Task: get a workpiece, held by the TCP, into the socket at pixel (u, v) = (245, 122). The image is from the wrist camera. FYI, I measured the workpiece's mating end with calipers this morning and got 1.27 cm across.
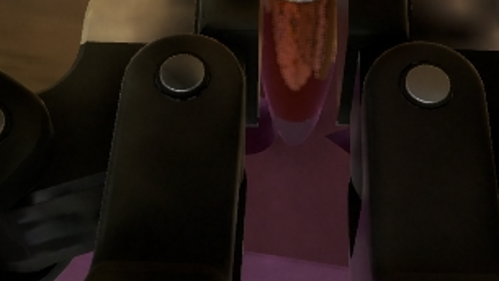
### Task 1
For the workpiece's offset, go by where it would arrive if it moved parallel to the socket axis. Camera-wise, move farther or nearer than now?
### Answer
Farther

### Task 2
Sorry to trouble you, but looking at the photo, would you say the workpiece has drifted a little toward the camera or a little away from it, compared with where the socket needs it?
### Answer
toward

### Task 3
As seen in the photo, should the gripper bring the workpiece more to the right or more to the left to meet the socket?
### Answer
It should bring it more to the left.

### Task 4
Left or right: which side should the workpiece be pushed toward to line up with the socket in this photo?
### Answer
left

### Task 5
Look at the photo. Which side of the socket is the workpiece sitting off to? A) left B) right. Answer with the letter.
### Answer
B

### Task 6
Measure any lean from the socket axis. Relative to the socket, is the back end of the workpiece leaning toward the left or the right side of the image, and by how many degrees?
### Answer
Toward the left side, 6 degrees
